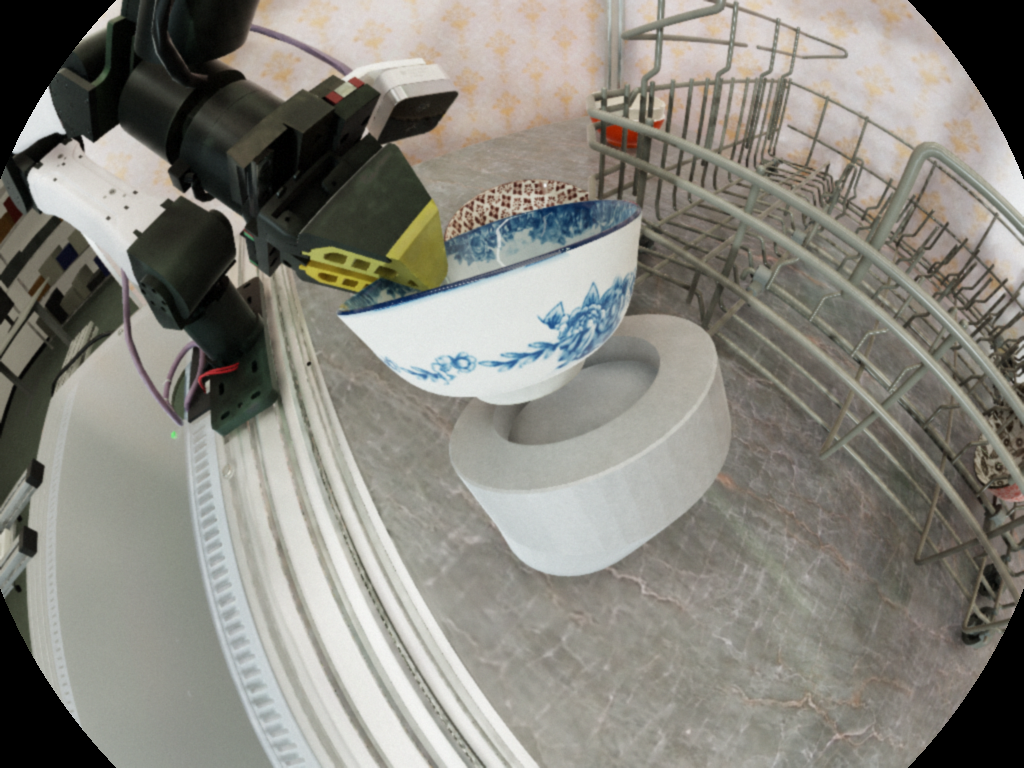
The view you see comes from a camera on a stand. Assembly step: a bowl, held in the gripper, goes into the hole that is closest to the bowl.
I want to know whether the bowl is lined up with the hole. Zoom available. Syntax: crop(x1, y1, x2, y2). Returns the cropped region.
crop(310, 170, 670, 530)
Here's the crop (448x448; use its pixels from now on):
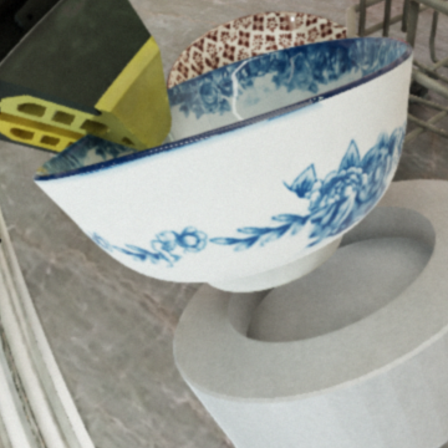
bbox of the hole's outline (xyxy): [227, 206, 435, 342]
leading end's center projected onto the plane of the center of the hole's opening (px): (279, 264)
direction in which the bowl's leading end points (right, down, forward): [0.31, 0.82, 0.48]
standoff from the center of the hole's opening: 6 mm
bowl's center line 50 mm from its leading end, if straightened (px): (199, 115)

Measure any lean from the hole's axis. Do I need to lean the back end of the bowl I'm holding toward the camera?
No.

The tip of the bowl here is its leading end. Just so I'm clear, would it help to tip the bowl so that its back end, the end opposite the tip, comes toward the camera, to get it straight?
No

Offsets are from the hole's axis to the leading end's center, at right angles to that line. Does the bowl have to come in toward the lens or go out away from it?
in
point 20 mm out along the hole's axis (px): (300, 209)
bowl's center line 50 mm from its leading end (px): (221, 107)
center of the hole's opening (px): (327, 264)

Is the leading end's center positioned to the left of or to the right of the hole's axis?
left

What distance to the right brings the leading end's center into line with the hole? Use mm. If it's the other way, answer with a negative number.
14
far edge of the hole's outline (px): (304, 229)
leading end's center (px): (271, 248)
